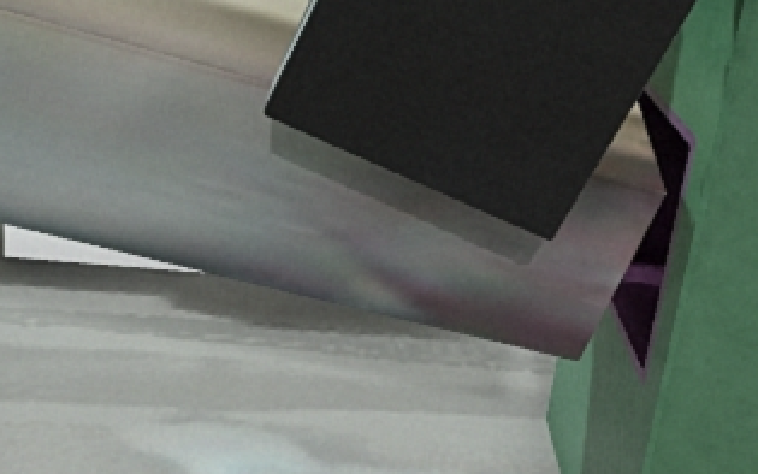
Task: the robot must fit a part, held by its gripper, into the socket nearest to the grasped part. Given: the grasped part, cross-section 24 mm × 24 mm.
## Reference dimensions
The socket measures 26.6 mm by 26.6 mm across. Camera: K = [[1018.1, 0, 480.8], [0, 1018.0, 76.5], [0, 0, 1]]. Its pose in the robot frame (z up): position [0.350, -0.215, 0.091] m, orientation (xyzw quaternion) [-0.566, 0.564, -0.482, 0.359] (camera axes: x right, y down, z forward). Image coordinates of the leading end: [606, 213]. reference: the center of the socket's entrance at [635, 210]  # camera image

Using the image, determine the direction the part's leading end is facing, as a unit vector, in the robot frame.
[-0.01, -0.98, -0.18]

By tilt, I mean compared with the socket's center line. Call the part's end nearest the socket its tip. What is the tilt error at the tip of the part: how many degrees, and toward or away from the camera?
4° away from the camera

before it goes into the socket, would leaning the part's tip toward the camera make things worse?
no

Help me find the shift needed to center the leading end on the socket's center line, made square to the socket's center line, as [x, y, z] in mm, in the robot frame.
[3.4, 0.0, -0.7]

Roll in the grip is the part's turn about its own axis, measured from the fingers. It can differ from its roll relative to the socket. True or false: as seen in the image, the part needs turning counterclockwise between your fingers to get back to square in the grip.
True

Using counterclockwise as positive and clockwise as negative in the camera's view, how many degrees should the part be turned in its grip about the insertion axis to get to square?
+11°

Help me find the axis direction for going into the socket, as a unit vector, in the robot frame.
[0.00, -1.00, 0.00]

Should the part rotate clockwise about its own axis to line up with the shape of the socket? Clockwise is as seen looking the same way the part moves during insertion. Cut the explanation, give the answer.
no

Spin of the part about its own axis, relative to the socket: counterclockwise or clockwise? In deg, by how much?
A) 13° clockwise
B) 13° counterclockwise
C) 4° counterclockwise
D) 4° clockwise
A

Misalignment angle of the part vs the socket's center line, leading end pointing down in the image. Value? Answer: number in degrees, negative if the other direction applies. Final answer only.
9

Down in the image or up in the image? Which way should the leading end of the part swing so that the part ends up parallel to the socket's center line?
up

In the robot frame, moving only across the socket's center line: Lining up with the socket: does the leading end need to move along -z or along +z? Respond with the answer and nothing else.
-z

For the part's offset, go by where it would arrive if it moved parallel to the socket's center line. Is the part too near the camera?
Yes

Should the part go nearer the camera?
No

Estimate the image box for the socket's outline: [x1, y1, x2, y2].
[593, 71, 690, 371]

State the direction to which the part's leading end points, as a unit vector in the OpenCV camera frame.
[0.95, 0.27, 0.18]

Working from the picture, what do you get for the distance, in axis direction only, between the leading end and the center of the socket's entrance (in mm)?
4.5 mm

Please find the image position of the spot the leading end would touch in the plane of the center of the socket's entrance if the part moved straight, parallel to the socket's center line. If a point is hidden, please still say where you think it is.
[643, 216]

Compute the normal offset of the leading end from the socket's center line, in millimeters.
3.5 mm
